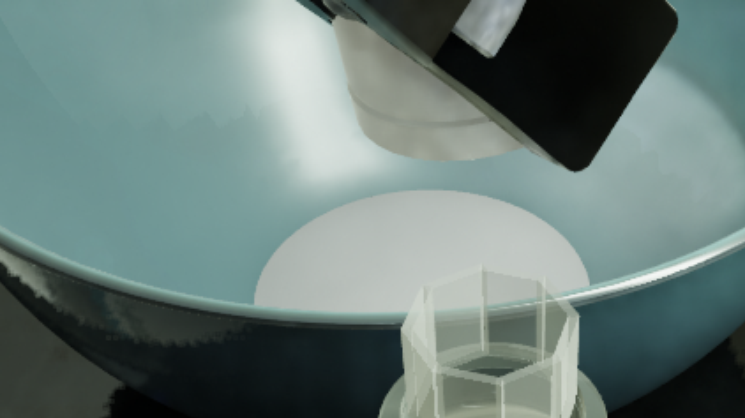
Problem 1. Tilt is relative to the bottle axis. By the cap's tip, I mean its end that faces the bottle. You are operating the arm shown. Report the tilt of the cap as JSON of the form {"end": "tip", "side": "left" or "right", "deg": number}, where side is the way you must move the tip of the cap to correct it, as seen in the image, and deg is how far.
{"end": "tip", "side": "left", "deg": 10}
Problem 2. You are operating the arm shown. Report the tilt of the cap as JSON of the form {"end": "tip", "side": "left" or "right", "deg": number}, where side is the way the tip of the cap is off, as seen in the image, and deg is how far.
{"end": "tip", "side": "right", "deg": 10}
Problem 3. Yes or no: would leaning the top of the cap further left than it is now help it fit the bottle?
no
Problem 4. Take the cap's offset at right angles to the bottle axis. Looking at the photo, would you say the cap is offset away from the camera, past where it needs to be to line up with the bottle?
Yes
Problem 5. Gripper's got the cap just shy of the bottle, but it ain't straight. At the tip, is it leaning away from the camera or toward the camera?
Toward
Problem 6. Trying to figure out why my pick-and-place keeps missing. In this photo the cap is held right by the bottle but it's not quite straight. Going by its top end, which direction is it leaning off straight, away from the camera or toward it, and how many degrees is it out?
Away from the camera, 4°
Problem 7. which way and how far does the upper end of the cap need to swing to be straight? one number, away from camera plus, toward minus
-4°
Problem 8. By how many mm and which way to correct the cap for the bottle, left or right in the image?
1.0 mm right
